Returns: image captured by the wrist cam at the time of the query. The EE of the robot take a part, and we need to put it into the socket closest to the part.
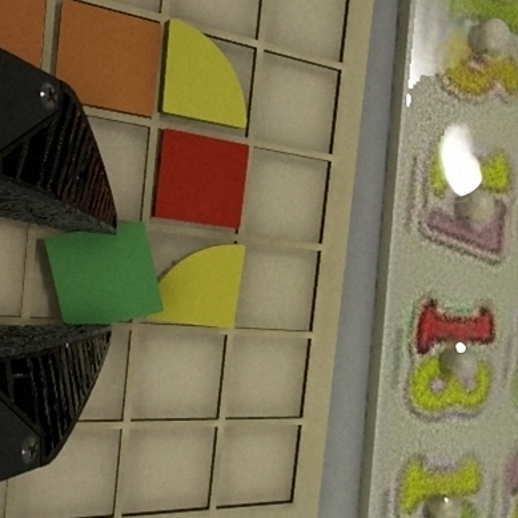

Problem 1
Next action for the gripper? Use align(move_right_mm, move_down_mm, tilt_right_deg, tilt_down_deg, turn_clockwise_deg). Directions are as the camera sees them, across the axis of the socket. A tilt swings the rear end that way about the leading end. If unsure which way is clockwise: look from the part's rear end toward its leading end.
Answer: align(-4.2, -0.8, 4, 6, 17)
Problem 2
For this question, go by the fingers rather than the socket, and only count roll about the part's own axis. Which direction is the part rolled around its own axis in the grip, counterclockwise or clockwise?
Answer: Counterclockwise
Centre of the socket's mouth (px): (86, 272)
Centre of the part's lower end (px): (105, 276)
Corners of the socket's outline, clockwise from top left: (37, 217), (141, 229), (132, 323), (28, 318)
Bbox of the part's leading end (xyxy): [44, 222, 162, 331]
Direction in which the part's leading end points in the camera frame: [-0.42, -0.02, 0.91]
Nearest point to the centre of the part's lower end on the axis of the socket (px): (89, 273)
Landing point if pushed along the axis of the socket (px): (102, 274)
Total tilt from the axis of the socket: 8 deg
